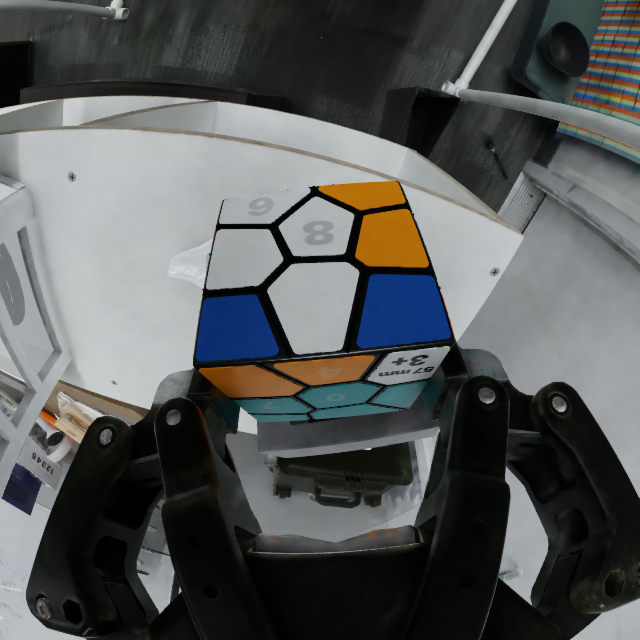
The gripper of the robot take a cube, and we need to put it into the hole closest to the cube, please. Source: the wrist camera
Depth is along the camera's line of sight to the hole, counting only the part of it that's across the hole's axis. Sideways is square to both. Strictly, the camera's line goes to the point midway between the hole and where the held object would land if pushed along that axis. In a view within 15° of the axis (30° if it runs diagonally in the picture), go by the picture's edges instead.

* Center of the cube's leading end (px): [327, 348]
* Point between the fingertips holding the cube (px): [322, 304]
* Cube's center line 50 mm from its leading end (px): [317, 269]
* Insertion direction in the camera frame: [0.26, 0.47, 0.85]
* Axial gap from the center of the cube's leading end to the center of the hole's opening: 39.4 mm
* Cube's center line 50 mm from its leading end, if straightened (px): [283, 276]
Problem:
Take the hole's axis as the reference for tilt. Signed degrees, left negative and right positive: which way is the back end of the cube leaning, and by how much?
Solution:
+10°
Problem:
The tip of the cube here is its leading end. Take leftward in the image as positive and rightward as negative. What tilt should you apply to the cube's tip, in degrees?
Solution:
-10°
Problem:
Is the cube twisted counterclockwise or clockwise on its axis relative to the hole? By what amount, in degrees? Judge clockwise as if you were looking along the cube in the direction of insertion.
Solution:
Clockwise, 1°
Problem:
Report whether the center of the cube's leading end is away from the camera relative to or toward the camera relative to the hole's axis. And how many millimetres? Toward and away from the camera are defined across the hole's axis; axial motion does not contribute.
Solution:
Toward, 10.1 mm
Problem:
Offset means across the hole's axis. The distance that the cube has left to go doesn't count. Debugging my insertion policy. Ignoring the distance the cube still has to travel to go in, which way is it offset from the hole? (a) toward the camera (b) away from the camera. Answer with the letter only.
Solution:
a
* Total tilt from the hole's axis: 11°
